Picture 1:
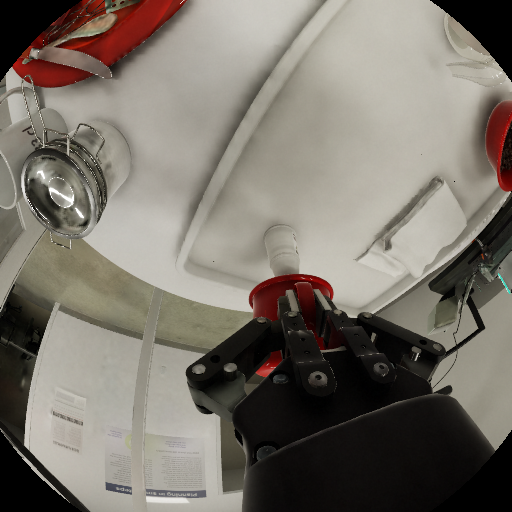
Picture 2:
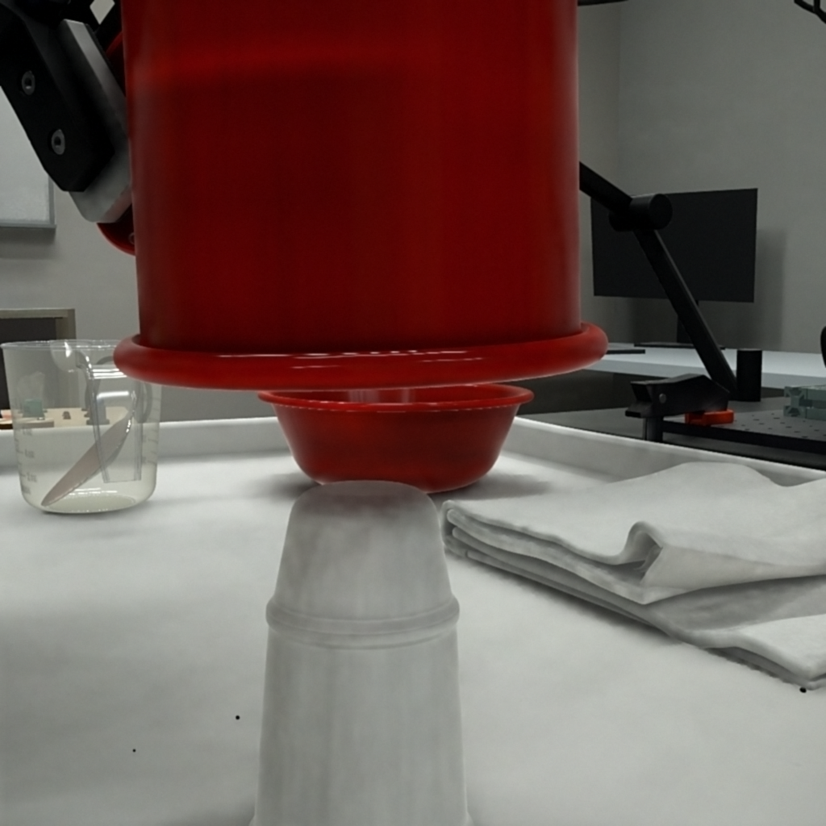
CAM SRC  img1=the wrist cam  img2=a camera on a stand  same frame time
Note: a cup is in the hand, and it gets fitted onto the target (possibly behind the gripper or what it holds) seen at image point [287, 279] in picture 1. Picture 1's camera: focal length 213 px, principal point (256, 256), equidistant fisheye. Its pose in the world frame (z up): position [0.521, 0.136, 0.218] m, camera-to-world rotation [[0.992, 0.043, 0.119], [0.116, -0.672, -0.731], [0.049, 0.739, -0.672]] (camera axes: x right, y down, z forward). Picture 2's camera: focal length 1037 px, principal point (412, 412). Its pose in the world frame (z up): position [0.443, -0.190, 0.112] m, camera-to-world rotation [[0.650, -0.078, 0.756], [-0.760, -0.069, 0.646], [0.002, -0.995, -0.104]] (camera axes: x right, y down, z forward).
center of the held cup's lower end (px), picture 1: (291, 297)
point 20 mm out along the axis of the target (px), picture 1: (290, 294)
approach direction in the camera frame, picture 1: [-0.05, -0.74, 0.67]
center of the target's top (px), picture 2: (363, 488)
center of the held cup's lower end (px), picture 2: (363, 361)
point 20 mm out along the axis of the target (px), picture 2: (363, 384)
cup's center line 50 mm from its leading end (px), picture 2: (355, 89)
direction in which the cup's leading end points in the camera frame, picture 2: [0.02, 0.99, 0.16]
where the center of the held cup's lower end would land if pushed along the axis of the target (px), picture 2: (363, 488)
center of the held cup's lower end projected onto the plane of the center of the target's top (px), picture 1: (288, 279)
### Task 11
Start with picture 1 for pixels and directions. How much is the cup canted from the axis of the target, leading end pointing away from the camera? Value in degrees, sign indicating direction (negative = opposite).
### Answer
0
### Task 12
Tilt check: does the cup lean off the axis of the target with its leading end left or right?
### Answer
right
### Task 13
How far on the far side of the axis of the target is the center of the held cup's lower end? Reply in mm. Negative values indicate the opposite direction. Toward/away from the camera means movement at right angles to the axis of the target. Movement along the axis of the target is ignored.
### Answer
0.0
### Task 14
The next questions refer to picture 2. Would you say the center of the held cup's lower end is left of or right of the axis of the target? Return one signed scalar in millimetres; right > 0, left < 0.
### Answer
0.0
